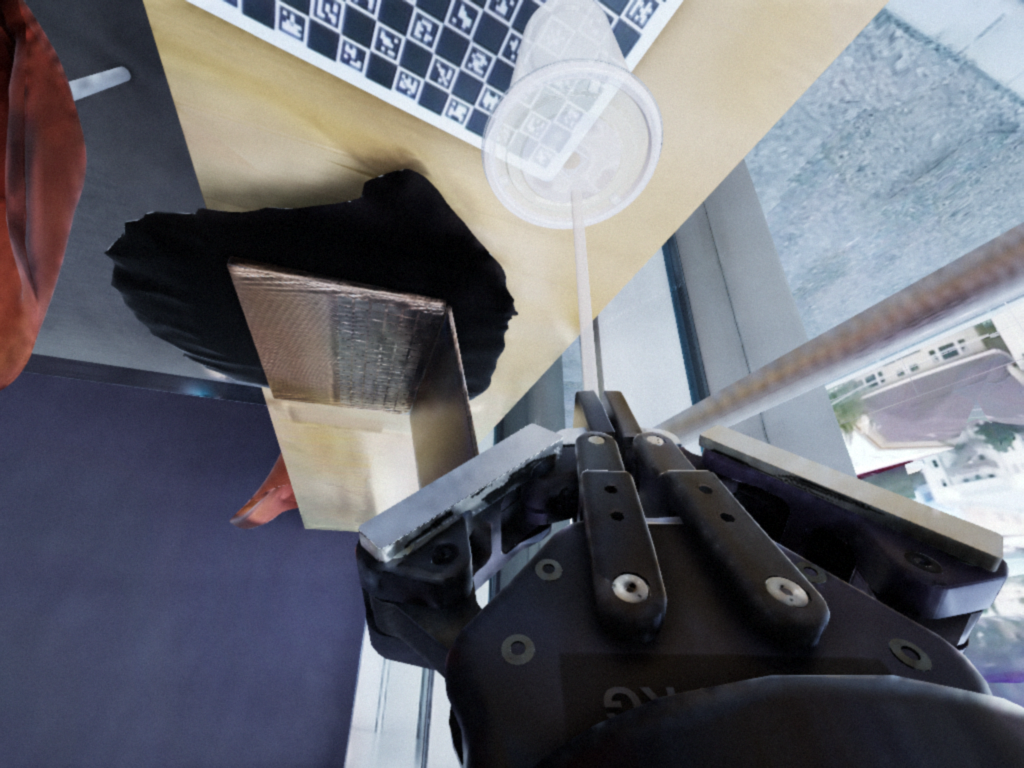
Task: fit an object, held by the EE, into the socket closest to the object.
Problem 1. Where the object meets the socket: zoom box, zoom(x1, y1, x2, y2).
zoom(500, 110, 630, 240)
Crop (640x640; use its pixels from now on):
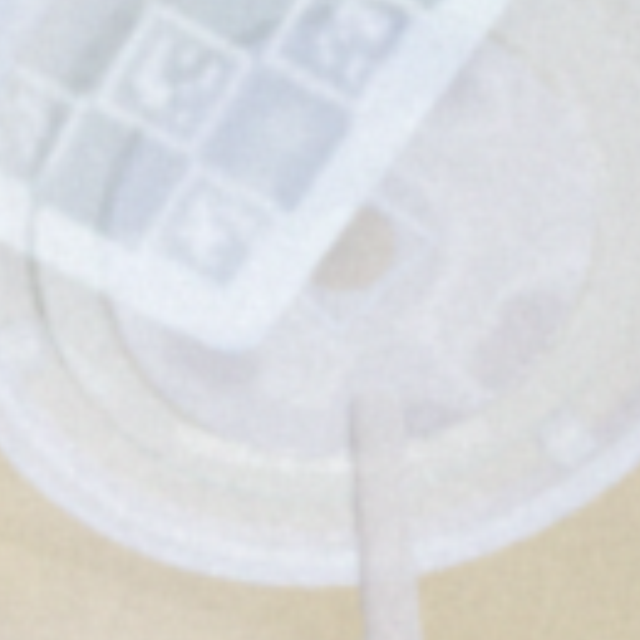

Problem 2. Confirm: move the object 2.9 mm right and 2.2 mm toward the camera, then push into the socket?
Not yet. That move goes the wrong way. Shift the object 2.9 mm left and 2.2 mm toward the camera. Then guide it straight in.
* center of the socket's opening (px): (336, 262)
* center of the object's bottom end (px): (374, 406)
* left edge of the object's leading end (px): (347, 411)
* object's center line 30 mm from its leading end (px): (389, 598)
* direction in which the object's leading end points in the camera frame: [0.02, -0.88, 0.47]
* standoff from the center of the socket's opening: 22.6 mm
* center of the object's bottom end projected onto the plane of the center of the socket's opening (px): (362, 274)
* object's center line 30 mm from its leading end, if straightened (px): (391, 601)
